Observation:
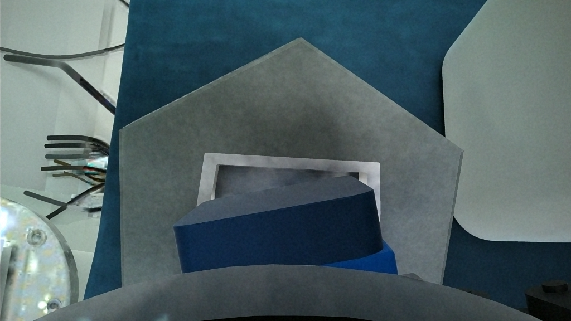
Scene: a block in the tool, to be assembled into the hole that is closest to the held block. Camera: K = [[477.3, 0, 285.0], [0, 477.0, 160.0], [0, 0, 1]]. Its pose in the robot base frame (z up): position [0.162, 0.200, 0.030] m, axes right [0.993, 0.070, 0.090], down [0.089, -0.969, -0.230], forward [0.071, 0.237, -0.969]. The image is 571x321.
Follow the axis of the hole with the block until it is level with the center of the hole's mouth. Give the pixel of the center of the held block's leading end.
[288, 243]
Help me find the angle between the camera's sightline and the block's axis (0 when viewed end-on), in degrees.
14°
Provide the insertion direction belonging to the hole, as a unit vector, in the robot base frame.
[0.02, 0.46, -0.89]
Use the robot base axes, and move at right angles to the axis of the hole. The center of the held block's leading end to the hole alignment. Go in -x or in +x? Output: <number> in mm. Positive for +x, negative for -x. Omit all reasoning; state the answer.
-0.9
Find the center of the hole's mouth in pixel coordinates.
[287, 234]
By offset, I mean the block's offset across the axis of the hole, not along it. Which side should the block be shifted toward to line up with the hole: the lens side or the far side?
the lens side
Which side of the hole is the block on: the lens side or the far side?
the far side
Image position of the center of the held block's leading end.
[289, 254]
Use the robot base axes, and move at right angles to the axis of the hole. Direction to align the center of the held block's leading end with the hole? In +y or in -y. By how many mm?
+y, 4.0 mm
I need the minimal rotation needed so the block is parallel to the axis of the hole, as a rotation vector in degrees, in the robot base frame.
[11, 3, 2]
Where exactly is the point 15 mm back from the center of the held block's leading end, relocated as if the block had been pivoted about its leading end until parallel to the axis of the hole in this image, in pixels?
[291, 271]
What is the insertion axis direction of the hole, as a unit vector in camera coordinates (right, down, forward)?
[-0.03, -0.24, 0.97]
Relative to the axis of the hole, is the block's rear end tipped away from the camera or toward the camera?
toward
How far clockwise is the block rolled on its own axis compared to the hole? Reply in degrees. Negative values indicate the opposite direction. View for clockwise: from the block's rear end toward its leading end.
-14
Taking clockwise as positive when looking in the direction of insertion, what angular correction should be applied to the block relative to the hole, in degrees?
14°
